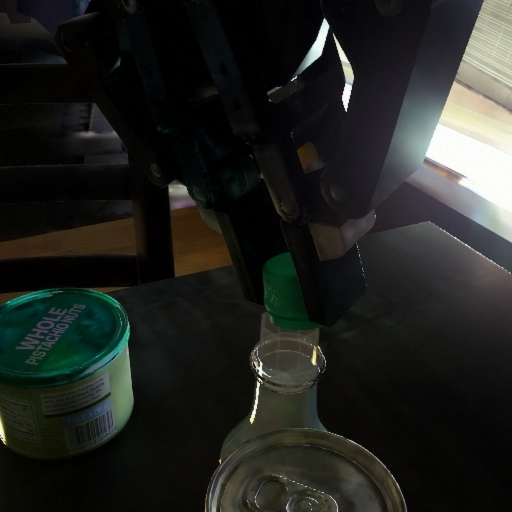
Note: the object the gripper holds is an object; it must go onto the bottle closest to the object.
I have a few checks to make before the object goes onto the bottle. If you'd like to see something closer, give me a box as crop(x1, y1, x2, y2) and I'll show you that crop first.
crop(200, 240, 350, 390)
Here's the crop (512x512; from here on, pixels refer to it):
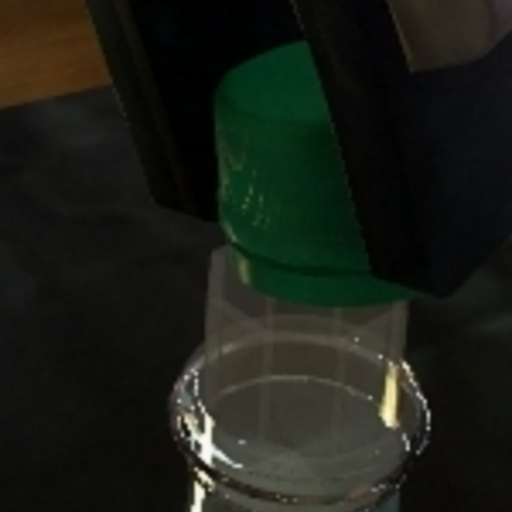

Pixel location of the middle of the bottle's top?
(307, 281)

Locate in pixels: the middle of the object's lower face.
(357, 249)

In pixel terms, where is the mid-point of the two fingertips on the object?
(357, 196)

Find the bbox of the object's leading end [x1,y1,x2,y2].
[230, 196, 485, 309]

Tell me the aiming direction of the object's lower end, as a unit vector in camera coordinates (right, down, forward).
[0.10, 0.93, 0.34]

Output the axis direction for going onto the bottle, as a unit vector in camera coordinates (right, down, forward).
[-0.03, 0.86, 0.50]

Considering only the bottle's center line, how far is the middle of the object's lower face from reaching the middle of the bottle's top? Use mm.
4.4 mm

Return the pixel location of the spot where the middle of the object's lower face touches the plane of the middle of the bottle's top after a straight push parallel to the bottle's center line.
(354, 286)

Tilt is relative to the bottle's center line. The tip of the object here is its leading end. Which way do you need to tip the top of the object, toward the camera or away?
toward

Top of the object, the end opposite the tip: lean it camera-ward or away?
Camera-ward

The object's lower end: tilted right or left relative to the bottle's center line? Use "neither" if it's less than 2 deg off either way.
right

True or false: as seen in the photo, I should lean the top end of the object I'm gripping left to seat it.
False
